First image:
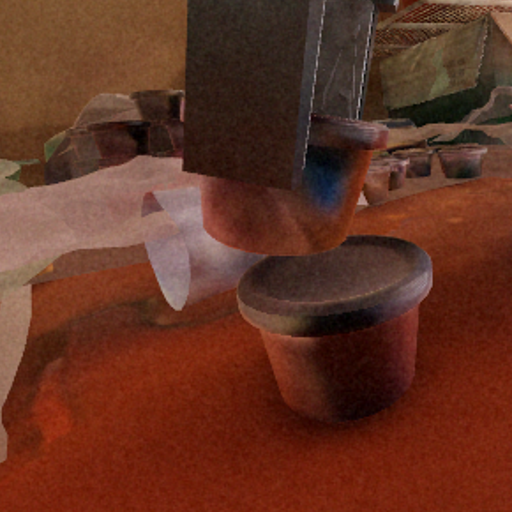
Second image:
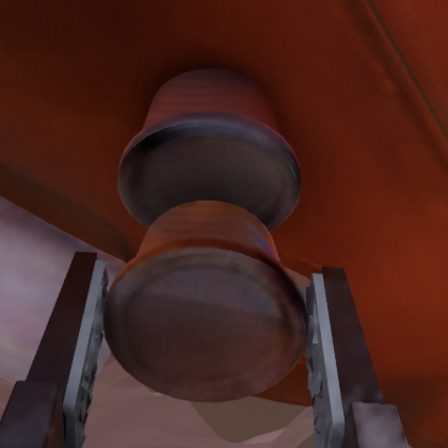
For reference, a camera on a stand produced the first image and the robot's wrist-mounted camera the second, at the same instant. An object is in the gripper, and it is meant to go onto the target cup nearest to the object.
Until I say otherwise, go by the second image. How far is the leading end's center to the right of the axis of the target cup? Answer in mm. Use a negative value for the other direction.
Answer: 0.4
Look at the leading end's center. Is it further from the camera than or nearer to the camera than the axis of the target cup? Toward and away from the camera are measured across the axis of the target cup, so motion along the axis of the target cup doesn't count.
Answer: further
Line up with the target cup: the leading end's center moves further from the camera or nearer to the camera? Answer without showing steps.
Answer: nearer
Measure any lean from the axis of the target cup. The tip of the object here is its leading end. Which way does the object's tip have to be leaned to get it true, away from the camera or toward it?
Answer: Toward
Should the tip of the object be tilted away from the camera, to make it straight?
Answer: No
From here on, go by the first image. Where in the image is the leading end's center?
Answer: (278, 230)
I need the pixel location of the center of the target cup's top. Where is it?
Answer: (335, 262)
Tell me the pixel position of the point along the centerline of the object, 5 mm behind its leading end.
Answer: (280, 207)
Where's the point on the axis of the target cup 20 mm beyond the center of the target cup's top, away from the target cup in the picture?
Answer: (324, 171)
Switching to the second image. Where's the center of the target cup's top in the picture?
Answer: (208, 191)
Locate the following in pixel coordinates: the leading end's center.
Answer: (208, 252)
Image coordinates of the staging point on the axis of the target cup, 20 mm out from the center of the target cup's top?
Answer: (206, 264)
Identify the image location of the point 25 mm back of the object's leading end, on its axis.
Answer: (205, 330)
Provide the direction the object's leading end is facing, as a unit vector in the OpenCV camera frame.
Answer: [0.05, -0.50, 0.86]
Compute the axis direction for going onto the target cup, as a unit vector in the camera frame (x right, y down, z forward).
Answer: [0.04, -0.70, 0.71]
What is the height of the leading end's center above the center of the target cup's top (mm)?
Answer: 8.1 mm
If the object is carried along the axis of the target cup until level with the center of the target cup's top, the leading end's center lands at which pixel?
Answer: (209, 225)
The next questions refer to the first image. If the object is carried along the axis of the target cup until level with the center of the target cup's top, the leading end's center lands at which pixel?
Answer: (283, 266)
